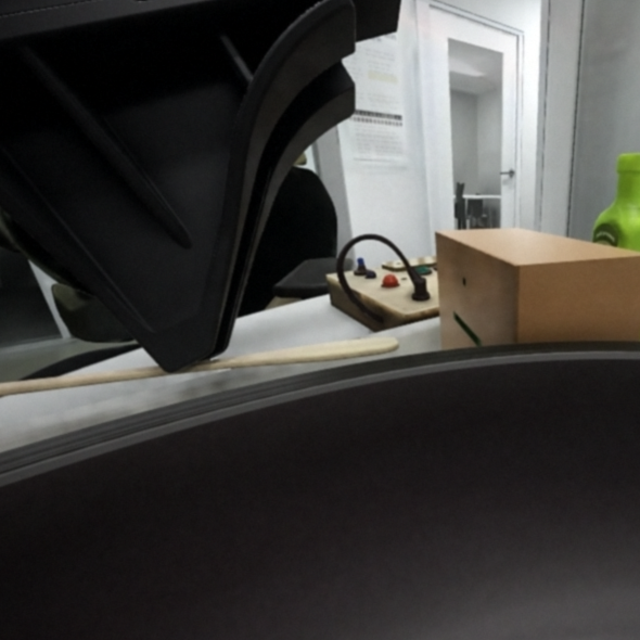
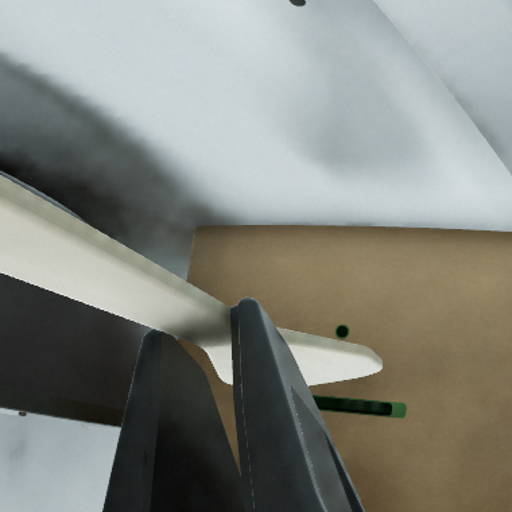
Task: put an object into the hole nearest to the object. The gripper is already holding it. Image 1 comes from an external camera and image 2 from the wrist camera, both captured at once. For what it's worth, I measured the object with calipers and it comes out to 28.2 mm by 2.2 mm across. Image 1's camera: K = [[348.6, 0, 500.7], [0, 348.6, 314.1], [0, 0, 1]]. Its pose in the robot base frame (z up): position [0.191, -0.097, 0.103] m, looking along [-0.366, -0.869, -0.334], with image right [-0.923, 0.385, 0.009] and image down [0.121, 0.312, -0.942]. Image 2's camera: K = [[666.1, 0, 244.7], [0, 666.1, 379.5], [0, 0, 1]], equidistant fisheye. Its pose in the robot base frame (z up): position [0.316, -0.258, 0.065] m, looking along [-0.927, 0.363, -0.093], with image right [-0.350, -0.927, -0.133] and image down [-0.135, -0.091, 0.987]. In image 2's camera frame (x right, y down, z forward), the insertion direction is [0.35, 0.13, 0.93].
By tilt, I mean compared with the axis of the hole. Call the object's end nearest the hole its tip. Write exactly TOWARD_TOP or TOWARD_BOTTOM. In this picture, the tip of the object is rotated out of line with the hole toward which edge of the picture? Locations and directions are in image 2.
TOWARD_TOP
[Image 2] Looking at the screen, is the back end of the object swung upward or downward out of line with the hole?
downward
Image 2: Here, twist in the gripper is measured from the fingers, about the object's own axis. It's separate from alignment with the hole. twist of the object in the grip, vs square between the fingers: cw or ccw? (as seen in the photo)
cw
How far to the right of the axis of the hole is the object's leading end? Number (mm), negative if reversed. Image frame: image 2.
3.4
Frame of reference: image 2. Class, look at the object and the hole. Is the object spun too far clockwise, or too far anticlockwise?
anticlockwise
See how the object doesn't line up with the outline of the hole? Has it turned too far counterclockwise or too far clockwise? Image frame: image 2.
counterclockwise
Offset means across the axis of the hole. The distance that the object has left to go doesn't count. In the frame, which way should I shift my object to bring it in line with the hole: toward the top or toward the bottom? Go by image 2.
bottom
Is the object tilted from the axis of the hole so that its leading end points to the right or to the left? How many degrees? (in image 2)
0°
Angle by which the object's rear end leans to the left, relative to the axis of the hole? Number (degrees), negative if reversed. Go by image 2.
0
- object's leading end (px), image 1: (397,342)
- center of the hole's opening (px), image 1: (465,328)
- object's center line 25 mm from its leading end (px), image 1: (323,351)
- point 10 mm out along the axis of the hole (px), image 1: (440,331)
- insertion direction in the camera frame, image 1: [0.92, -0.12, 0.37]
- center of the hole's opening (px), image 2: (334,404)
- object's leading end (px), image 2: (322,378)
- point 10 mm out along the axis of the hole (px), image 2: (325,400)
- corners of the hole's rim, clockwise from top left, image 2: (279,393), (392,403), (391,415), (278,405)
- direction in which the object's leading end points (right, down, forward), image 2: [0.34, 0.11, 0.93]
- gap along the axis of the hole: 25.7 mm
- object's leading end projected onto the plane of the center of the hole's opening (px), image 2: (347,392)
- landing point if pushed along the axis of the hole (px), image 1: (463,333)
